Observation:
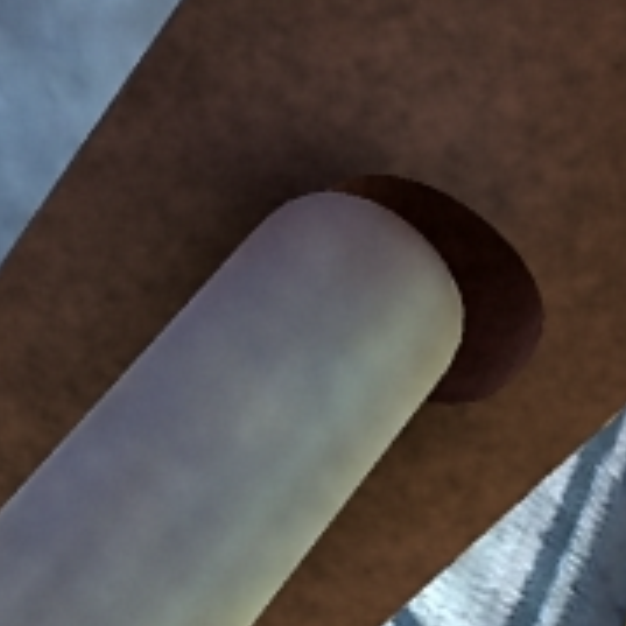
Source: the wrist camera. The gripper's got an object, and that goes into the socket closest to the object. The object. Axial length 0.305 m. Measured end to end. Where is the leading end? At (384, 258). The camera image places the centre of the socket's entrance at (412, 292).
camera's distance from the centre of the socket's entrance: 11.3 cm
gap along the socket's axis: 1.4 mm
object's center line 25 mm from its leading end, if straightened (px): (198, 562)
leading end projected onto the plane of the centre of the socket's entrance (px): (393, 243)
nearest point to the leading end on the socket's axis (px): (403, 307)

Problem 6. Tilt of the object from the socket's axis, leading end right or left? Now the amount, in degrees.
right, 6°

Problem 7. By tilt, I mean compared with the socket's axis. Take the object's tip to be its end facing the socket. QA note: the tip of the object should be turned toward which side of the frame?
Left

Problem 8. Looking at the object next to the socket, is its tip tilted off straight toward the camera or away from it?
Its tip is tilted off toward the camera.

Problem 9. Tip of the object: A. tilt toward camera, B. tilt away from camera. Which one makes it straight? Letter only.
B

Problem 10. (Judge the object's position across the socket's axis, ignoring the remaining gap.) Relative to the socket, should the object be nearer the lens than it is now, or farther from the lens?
Farther

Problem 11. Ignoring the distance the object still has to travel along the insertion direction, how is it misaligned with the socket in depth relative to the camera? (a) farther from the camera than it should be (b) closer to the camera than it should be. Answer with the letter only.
b
